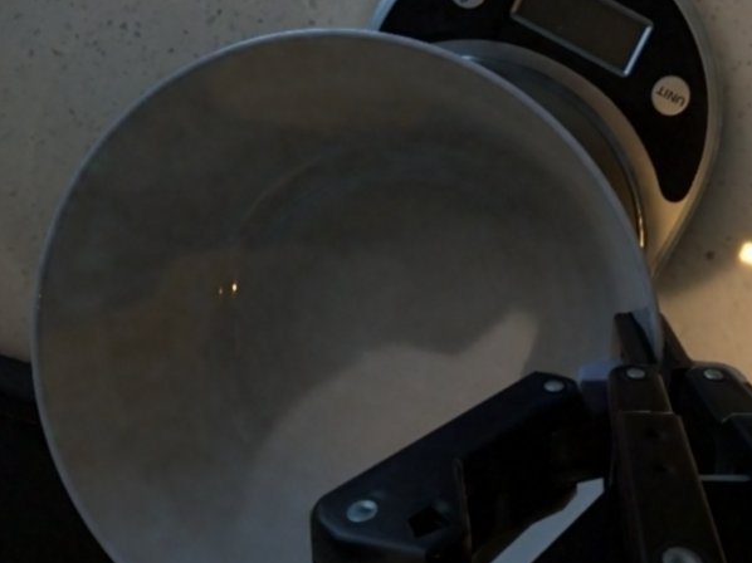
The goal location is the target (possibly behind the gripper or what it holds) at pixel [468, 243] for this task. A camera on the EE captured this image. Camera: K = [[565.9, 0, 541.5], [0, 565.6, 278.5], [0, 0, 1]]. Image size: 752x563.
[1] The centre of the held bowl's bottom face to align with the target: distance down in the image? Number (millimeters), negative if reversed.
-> -30.0

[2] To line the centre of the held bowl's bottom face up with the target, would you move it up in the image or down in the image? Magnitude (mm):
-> 30.0 mm up

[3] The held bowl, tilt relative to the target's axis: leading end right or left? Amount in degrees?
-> 1 degree right

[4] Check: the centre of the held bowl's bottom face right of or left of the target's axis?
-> Left

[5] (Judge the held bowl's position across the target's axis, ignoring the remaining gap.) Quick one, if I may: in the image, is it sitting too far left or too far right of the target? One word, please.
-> left

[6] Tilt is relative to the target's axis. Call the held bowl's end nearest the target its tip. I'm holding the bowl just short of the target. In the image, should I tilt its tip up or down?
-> Up

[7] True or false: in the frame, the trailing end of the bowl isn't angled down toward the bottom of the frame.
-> True

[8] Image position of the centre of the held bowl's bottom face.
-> [412, 327]

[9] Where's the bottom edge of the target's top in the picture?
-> [473, 405]

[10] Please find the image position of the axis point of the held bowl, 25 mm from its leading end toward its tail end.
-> [388, 339]

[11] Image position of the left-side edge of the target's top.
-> [297, 241]

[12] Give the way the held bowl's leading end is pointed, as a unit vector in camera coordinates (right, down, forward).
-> [0.09, -0.07, 0.99]

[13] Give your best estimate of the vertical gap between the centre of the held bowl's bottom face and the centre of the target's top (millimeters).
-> 17.7

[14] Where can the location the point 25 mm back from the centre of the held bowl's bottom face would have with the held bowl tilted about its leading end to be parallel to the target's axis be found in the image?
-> [391, 351]

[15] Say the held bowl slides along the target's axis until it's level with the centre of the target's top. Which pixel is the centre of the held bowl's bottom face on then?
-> [424, 314]

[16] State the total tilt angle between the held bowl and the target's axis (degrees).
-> 10
